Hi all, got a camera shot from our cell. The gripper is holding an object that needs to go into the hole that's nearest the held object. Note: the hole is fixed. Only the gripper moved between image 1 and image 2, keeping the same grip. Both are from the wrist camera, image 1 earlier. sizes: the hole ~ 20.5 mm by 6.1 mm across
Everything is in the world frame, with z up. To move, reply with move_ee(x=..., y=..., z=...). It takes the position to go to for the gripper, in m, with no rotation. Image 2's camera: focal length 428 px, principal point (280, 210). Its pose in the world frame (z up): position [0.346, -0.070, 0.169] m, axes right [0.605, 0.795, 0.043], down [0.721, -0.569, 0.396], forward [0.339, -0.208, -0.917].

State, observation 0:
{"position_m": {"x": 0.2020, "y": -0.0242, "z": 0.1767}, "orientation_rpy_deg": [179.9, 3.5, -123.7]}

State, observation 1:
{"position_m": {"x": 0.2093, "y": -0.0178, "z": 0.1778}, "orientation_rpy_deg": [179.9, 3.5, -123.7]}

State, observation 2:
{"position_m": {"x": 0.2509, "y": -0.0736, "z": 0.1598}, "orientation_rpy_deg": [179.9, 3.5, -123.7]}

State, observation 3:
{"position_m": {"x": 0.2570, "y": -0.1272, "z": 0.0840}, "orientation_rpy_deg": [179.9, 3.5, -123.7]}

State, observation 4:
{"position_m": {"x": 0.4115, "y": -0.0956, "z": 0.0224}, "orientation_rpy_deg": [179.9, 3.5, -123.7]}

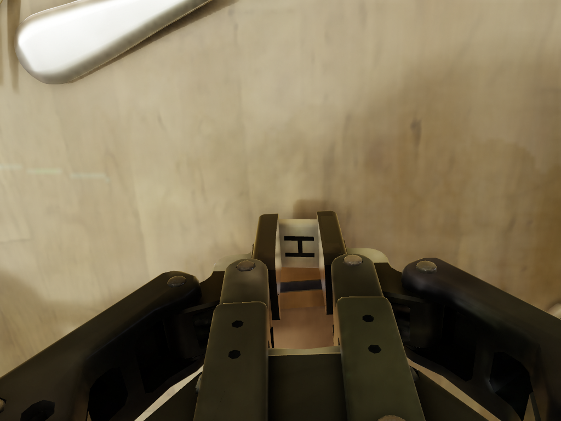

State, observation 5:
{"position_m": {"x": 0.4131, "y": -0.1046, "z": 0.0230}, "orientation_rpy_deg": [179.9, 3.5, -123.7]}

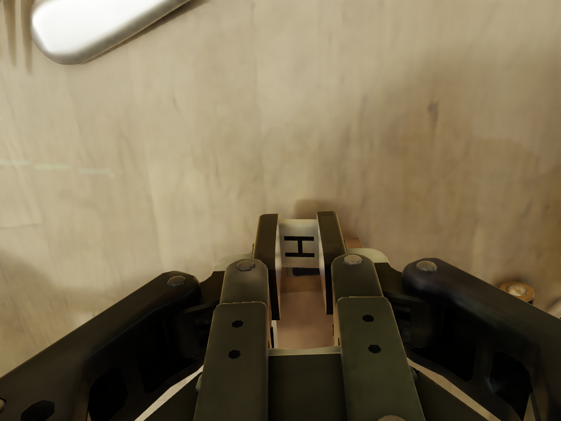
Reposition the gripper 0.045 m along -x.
move_ee(x=0.3681, y=-0.1046, z=0.0230)

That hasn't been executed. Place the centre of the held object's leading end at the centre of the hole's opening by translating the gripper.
move_ee(x=0.4189, y=-0.1001, z=0.0233)

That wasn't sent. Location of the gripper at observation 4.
{"x": 0.4115, "y": -0.0956, "z": 0.0224}
